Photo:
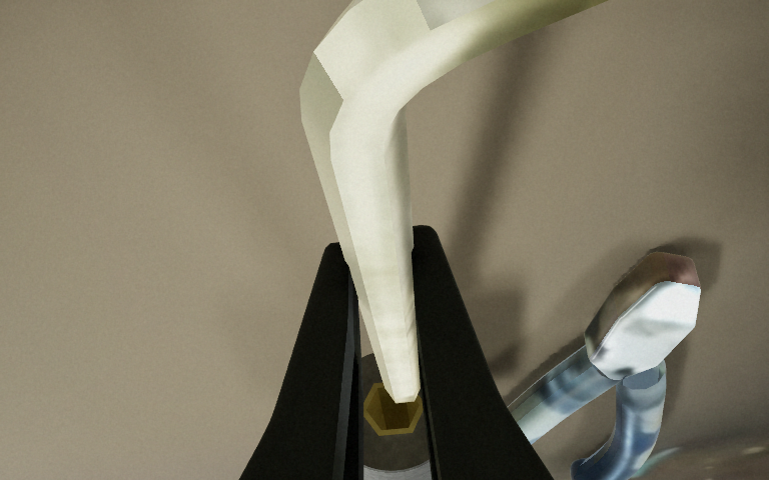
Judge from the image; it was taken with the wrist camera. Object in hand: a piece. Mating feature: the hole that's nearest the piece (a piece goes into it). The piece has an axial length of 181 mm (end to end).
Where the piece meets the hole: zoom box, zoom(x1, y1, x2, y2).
zoom(350, 330, 500, 480)
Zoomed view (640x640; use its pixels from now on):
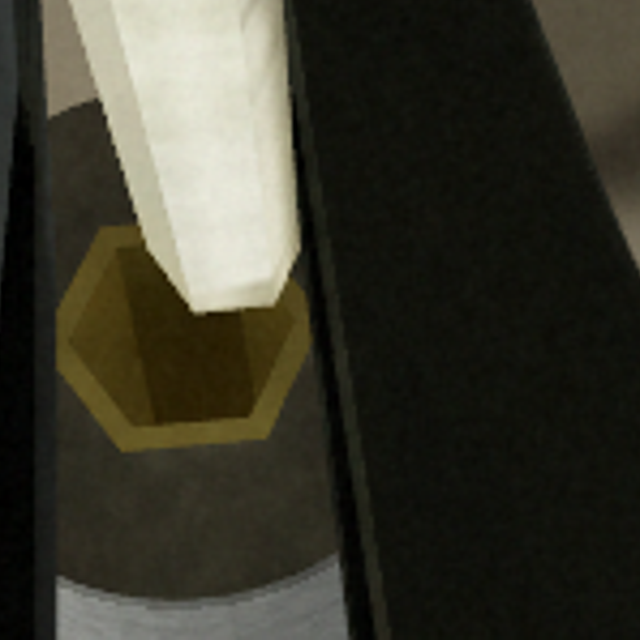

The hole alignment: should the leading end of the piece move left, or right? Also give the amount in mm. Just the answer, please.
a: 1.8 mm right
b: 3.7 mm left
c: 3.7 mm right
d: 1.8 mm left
b

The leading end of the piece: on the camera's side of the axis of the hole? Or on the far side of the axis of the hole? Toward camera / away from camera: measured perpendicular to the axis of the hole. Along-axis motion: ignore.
far side

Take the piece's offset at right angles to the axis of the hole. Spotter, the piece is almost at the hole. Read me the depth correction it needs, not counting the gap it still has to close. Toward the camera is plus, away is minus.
+2.1 mm

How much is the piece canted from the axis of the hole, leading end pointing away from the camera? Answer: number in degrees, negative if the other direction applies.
15.5

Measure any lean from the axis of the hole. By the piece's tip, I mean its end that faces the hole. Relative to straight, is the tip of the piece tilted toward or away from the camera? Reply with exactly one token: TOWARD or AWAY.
AWAY

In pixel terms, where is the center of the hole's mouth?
(181, 330)

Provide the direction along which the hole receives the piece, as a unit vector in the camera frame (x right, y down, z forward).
[0.09, 0.56, 0.83]

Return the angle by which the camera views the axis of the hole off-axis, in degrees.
23.7 degrees

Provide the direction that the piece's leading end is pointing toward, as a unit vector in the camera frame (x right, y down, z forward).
[0.05, 0.32, 0.95]

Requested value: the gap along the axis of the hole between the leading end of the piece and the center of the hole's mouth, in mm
7.2 mm

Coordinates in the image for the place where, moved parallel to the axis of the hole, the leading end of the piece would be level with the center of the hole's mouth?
(235, 289)

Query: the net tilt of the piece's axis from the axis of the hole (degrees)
15.5 degrees
